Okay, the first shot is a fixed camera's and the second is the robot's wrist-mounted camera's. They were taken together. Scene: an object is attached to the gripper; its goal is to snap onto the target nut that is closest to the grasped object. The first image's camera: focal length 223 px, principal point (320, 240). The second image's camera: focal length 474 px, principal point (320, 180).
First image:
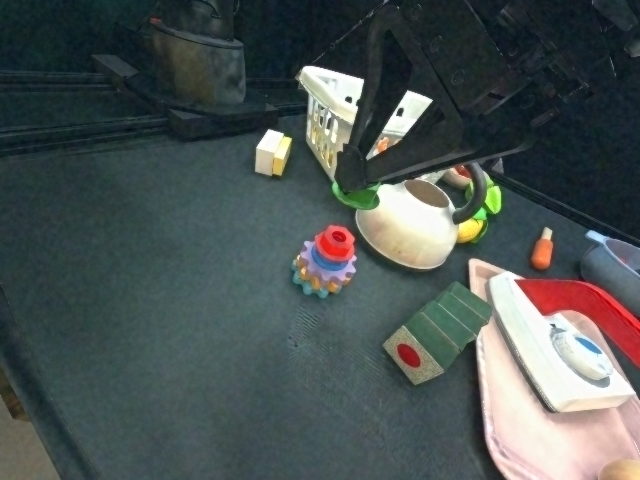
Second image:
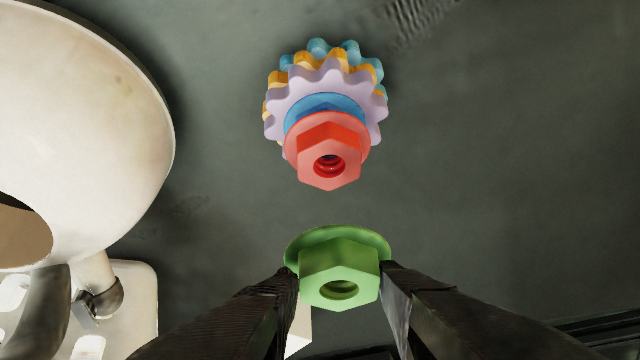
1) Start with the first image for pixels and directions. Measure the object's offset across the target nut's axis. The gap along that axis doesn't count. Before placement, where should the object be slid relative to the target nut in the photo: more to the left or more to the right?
It should be slid more to the right.
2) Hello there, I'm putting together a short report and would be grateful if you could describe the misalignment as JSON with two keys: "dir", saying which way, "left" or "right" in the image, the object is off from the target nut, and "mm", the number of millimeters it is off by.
{"dir": "left", "mm": 1.4}
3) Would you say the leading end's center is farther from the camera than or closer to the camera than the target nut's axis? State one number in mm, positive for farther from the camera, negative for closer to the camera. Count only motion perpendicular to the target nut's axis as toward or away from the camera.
+1.0
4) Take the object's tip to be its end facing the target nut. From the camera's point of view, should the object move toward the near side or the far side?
Toward the near side.
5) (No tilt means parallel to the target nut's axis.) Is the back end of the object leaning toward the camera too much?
No
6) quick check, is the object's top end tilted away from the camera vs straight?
yes
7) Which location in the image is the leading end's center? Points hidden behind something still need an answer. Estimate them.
(355, 195)
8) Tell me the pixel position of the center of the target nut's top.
(339, 236)
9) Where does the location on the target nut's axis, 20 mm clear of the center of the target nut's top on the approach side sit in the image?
(347, 217)
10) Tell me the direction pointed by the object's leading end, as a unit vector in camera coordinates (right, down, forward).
[-0.26, 0.70, 0.66]
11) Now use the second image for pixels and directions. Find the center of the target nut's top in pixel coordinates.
(329, 167)
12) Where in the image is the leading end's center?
(337, 255)
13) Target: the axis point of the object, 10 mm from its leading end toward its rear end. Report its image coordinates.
(338, 282)
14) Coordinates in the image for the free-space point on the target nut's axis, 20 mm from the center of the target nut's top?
(333, 207)
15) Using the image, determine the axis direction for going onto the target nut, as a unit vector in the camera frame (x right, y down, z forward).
[-0.05, -0.72, 0.69]
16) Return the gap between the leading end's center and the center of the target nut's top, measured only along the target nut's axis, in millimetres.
39.0 mm
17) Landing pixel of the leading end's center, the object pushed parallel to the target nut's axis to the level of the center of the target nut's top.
(329, 170)
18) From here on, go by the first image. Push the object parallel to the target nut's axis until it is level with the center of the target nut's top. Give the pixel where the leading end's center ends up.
(338, 234)
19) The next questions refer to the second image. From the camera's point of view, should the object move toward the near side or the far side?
Toward the near side.
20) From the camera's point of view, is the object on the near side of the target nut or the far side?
The far side.
